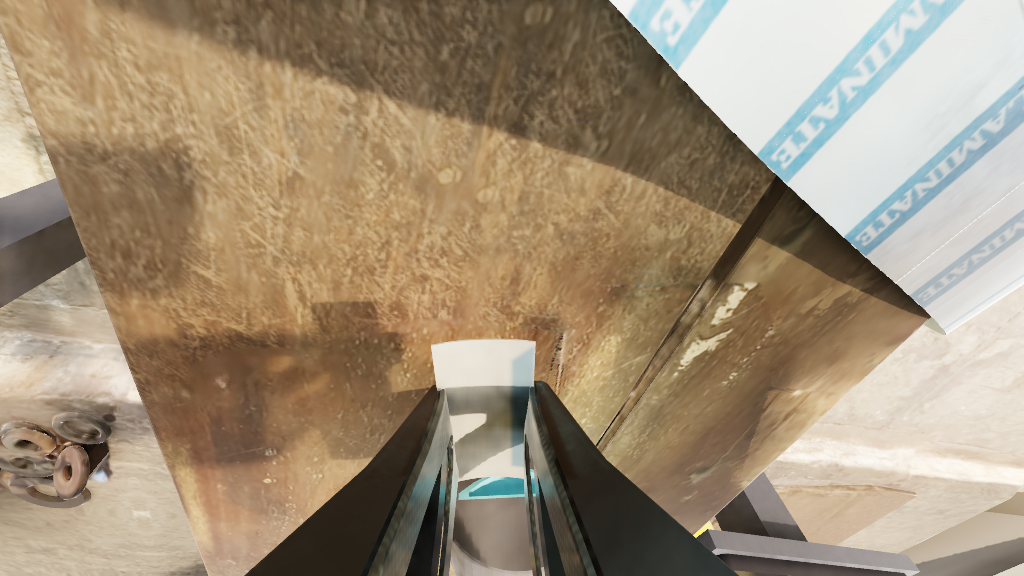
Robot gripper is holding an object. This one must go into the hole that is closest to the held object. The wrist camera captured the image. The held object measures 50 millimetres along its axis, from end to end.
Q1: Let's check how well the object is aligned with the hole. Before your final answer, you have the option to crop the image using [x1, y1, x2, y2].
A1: [360, 270, 630, 540]
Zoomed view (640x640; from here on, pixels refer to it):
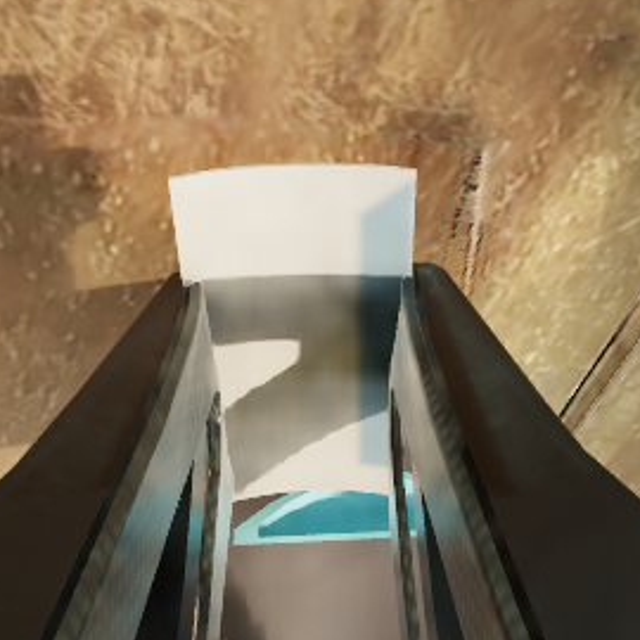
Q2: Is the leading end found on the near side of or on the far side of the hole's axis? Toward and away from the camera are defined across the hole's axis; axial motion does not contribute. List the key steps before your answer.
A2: Leading end at [307, 494], hole at [371, 502]
Gap along the axis ≈ 3.2 mm
Pushed straight in, it lands at [308, 508]
Its miss has a component of 5.7 px to the near side
Scale that way ≈ 8.03 px/mm
Offset = 5.7 / 8.03 = 0.7 mm
Answer: near side
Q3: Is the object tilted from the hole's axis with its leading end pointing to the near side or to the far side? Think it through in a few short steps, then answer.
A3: If it were straight, the object would be seen about 29° from end-on
It's seen about 32° from end-on
Its rear end leans 32 - 29 = 3° to the far side, so its leading end points to the near side
Answer: near side
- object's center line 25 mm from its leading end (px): [301, 353]
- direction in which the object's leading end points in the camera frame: [0.00, 0.86, 0.52]
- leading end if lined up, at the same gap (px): [372, 488]
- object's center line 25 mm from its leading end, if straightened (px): [303, 365]
